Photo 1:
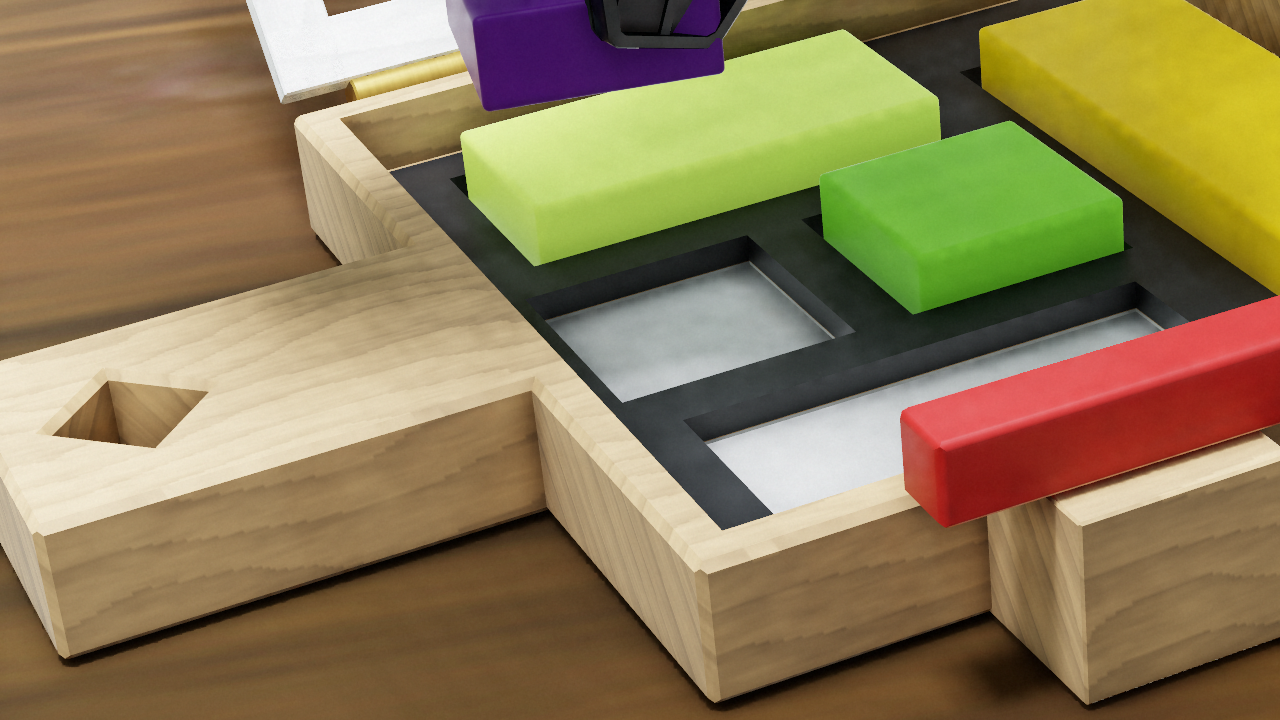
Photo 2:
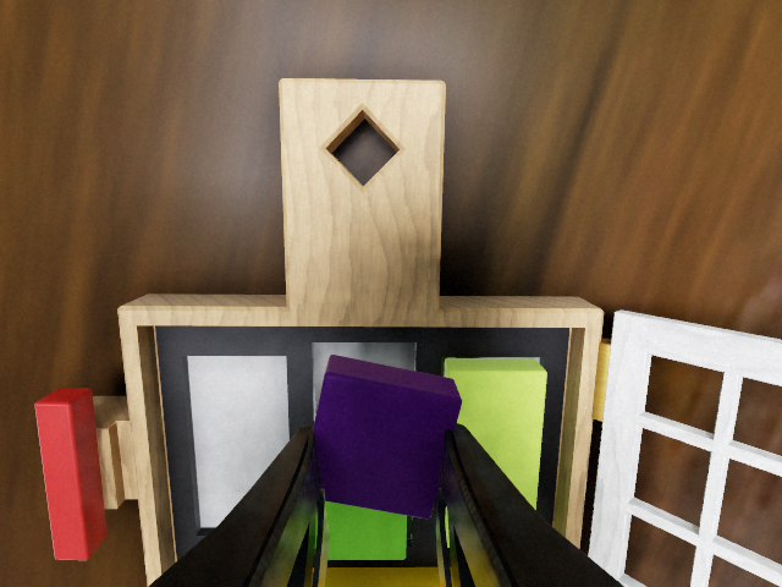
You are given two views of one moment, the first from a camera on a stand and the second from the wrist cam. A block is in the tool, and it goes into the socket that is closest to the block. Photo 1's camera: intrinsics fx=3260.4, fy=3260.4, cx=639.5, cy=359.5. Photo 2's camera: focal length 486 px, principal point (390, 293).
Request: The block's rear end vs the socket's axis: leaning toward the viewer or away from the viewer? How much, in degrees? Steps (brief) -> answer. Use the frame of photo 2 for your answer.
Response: Leading end at (379, 422)
10 mm back along its center line: (379, 447)
If it were straight, that would be at (378, 446)
The difference has a component of 0.7 px away from the viewer
At about 4.62 px/mm, that's 0.7 / 4.62 = 0.2 mm
Its rear end leans asin(0.2 / 10) = 1° that way, so its leading end points toward the viewer
Answer: Away, 1°

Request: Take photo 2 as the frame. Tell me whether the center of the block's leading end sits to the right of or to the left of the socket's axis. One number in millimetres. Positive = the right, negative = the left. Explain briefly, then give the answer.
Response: Leading end at (379, 422), socket at (364, 391)
Gap along the axis ≈ 34.4 mm
Pushed straight in, it lands at (380, 367)
Its miss has a component of 14.5 px to the right
Scale that way ≈ 3.46 px/mm
Offset = 14.5 / 3.46 = 4.2 mm
Answer: 4.2

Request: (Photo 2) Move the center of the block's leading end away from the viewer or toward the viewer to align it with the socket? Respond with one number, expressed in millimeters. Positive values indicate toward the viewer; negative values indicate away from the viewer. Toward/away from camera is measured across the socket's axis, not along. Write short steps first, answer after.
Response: Photo 2: leading end at (379, 422), socket at (364, 391)
Photo 1: leading end at (583, 50), socket at (687, 315)
Let g be the gap along the axis, d the offset away from photo 2's camera, and s the offset to the right in photo 2
s ≈ 4.2 mm
In photo 2 it looks 6.4 mm out along the axis: 0.4 g + 0.92 d - 0.03 s = 6.4
In photo 1 it looks 31.1 mm out along the axis: 0.88 g + 0.15 d + 0.45 s = 31.1
Solving: g = 34.5 mm, d = -7.9 mm
Answer: -7.9

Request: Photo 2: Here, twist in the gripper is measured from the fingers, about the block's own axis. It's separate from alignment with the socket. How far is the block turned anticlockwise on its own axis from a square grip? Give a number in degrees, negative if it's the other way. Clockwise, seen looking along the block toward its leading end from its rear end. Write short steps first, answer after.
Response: Across its leading end, its midline runs from (317, 411) to (439, 434)
Square in the fingers, that would run from (316, 424) to (441, 421)
So it's rolled about 13° clockwise
Answer: -13

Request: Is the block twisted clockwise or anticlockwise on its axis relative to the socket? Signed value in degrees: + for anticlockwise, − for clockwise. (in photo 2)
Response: -12
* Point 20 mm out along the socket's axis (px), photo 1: (671, 162)
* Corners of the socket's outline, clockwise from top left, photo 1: (523, 299), (747, 234), (857, 332), (621, 403)
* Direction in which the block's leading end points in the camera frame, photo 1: [0.09, 0.88, 0.46]
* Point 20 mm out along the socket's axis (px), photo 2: (361, 423)
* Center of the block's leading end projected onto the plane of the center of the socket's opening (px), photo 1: (614, 316)
